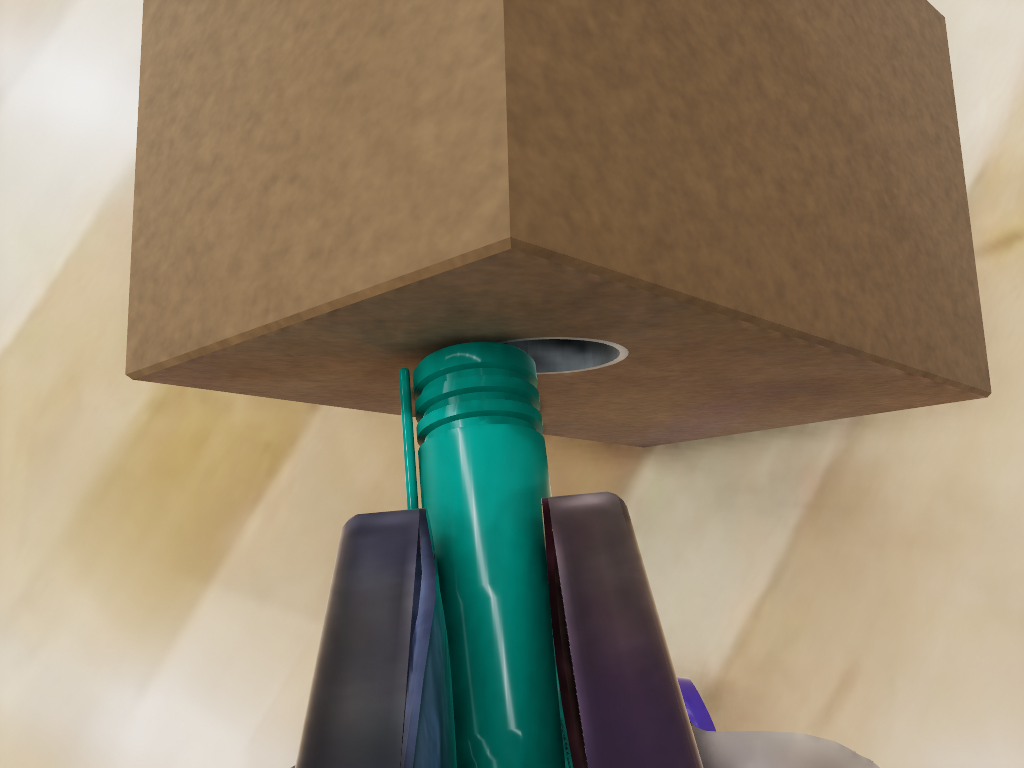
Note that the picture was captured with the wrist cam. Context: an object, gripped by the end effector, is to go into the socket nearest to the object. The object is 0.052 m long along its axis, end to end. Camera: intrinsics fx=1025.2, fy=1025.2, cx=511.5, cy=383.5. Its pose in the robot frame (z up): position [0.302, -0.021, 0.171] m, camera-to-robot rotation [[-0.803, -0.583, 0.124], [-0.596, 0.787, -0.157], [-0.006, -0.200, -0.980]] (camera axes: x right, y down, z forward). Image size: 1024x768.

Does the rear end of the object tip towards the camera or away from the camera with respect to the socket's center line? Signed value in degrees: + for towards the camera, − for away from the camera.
+13

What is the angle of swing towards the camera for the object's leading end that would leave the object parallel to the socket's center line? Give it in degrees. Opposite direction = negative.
+13

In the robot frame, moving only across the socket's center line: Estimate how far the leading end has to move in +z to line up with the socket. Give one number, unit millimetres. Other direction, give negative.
-2.9

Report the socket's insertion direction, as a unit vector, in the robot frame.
[0.62, -0.79, 0.00]

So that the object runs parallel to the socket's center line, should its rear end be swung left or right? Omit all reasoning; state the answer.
Left

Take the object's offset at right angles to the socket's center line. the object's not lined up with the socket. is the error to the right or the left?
to the left

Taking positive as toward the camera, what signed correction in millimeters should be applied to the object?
-2.8 mm

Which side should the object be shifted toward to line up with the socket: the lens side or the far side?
the far side
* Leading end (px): (466, 368)
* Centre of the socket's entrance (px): (534, 357)
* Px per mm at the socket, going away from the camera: 2.3
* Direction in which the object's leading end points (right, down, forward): [-0.11, -0.91, 0.41]
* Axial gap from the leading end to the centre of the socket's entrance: 1.6 mm
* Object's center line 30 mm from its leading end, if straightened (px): (472, 687)
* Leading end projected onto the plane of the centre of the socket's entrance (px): (465, 352)
